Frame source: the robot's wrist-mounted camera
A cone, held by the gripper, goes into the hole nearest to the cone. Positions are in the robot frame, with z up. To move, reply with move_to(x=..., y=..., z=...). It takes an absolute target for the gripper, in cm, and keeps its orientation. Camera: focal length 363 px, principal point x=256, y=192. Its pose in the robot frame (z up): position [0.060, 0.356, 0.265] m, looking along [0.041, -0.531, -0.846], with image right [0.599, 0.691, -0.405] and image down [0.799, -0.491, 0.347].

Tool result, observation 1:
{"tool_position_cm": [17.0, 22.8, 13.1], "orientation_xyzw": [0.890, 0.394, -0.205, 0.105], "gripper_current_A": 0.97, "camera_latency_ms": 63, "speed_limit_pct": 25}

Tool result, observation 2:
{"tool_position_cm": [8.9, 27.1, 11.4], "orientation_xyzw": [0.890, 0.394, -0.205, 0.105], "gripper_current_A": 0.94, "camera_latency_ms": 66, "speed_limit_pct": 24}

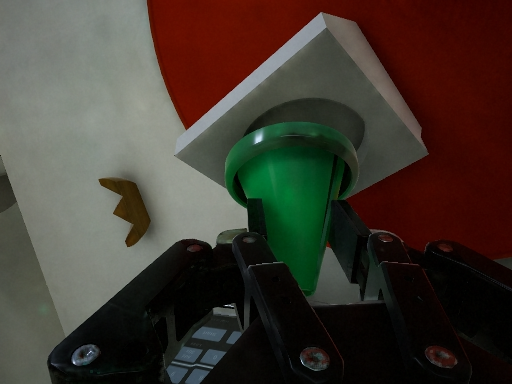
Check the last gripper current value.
0.94 A
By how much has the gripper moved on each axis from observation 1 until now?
[-8.1, 4.3, -1.7]
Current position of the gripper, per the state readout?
[8.9, 27.1, 11.4]
